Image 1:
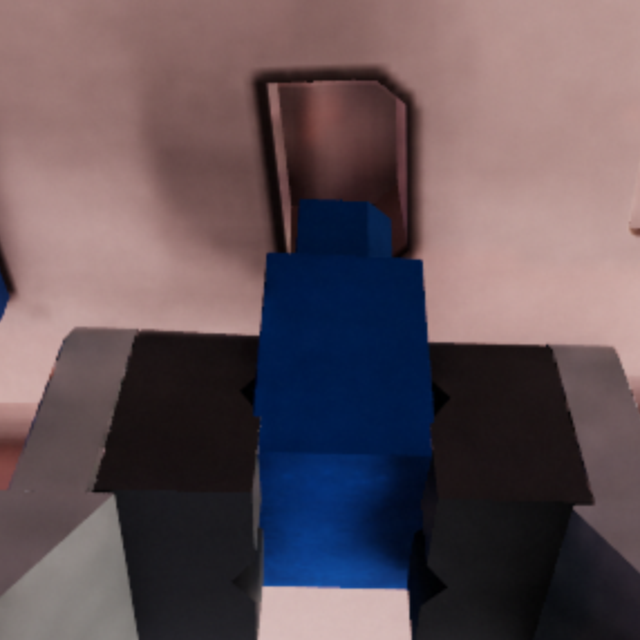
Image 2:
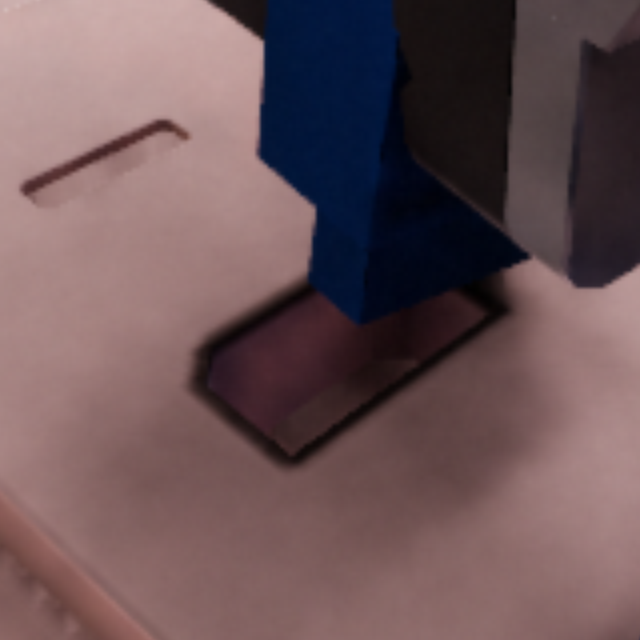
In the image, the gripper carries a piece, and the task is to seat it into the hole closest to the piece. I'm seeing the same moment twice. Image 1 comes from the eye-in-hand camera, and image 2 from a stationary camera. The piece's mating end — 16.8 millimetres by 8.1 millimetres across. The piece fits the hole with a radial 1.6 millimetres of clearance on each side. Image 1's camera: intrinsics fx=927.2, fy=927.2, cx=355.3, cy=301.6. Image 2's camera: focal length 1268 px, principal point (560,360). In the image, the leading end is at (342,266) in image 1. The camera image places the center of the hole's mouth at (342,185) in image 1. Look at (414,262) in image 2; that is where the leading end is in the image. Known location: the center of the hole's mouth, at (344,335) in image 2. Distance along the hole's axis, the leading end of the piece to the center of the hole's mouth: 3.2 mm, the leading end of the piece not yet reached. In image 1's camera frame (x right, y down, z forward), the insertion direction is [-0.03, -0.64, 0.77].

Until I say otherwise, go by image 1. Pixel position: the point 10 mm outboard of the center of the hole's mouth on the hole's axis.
(345,252)
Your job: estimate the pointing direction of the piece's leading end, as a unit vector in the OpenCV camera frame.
[0.01, -0.77, 0.64]
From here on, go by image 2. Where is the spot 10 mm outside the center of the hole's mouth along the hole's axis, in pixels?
(338,228)
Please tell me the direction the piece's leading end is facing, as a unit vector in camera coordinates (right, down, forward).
[-0.22, 0.76, 0.61]
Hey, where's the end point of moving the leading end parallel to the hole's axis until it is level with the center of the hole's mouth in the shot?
(414,294)
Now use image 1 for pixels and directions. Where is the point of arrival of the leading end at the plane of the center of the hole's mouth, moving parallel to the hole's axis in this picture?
(342,245)
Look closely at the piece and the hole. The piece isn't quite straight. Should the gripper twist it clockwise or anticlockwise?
anticlockwise
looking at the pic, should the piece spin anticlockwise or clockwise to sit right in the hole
anticlockwise
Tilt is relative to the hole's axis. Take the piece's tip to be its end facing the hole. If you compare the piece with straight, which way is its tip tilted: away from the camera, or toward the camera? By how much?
Toward the camera, 10 degrees
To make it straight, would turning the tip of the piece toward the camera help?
No
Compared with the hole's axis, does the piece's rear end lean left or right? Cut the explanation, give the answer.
left
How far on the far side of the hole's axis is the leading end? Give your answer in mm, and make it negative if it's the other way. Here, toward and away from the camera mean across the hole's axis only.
6.6
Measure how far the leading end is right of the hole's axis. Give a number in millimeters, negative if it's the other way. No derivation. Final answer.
-0.2
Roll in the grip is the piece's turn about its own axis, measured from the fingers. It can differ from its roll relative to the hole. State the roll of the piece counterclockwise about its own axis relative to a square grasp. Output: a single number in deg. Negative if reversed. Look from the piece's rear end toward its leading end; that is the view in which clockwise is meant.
0
